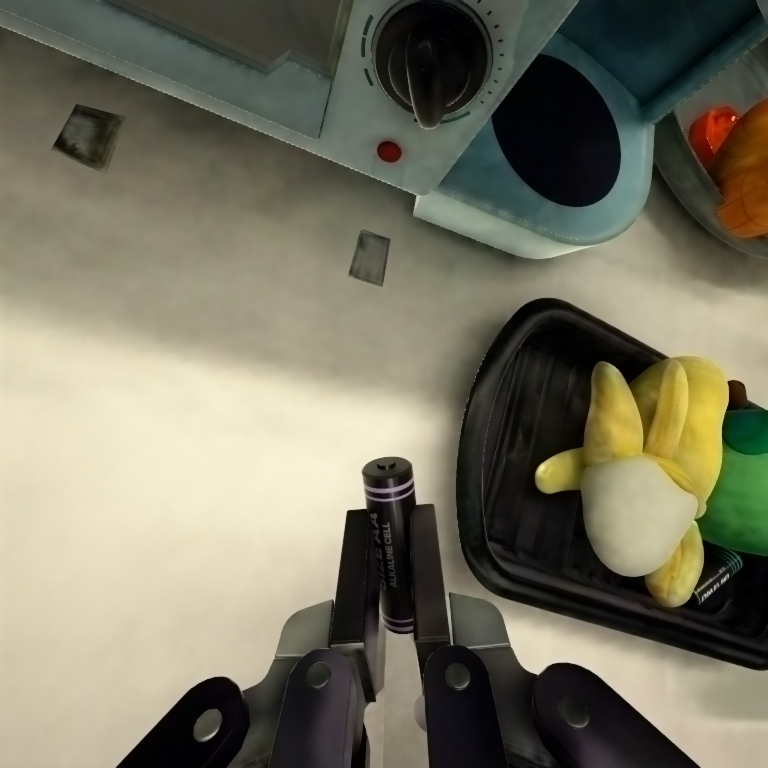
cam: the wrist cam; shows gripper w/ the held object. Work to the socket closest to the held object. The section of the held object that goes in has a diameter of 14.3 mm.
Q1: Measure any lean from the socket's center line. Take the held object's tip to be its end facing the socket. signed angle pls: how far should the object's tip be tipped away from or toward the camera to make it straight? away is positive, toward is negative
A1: -4.6°

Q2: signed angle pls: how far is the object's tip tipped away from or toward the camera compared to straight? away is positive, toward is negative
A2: +4.6°

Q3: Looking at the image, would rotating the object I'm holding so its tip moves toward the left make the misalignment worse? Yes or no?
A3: No

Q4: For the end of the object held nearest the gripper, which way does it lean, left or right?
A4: left

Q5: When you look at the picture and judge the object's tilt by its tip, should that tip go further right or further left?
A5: The tip should go further left.

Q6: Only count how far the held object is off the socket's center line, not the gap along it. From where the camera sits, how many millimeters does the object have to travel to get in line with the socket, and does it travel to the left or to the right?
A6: 8 mm, to the right
